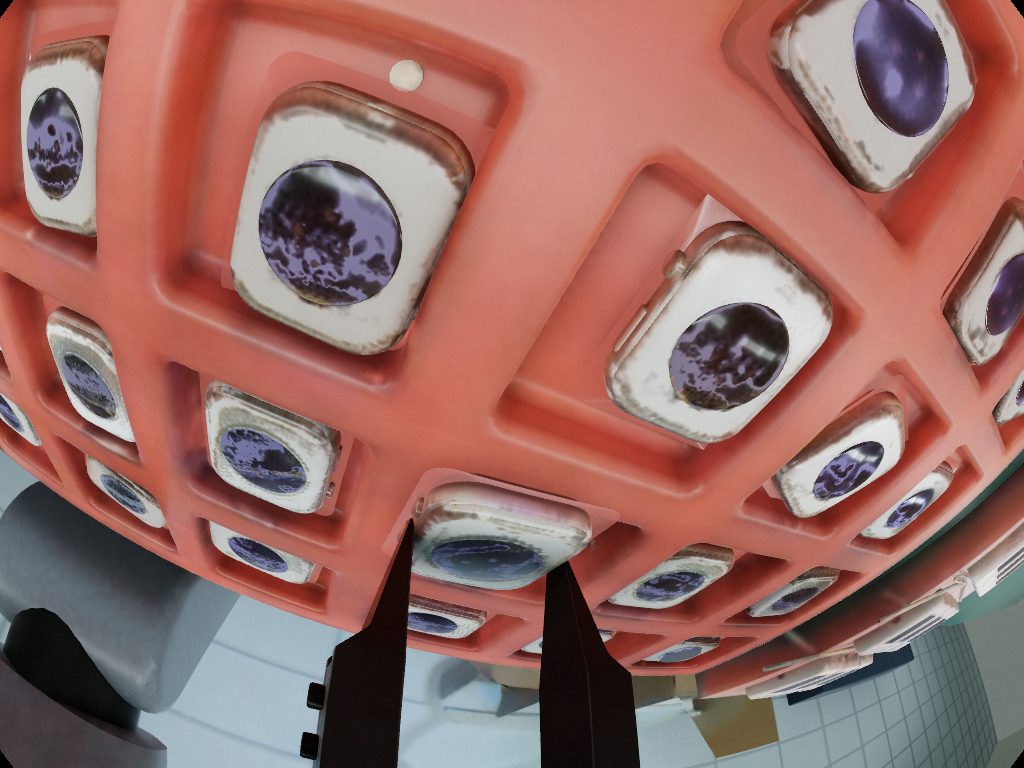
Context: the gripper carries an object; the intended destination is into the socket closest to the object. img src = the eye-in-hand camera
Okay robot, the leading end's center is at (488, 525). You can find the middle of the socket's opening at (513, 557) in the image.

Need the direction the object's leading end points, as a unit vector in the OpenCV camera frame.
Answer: [0.02, -0.71, 0.71]
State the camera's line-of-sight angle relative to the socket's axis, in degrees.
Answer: 62°
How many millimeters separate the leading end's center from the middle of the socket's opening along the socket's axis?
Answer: 2.4 mm
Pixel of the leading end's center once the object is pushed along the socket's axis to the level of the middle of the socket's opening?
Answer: (489, 516)
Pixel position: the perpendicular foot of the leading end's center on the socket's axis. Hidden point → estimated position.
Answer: (513, 564)
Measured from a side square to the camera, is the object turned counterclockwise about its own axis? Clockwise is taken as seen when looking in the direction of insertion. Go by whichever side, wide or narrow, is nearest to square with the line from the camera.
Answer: no
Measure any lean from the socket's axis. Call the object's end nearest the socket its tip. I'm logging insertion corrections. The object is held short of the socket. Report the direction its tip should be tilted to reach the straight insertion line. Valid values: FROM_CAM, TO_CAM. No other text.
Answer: FROM_CAM
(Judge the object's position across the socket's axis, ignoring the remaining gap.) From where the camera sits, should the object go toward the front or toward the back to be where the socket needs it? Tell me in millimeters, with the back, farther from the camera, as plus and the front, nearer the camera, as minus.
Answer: +21.0 mm
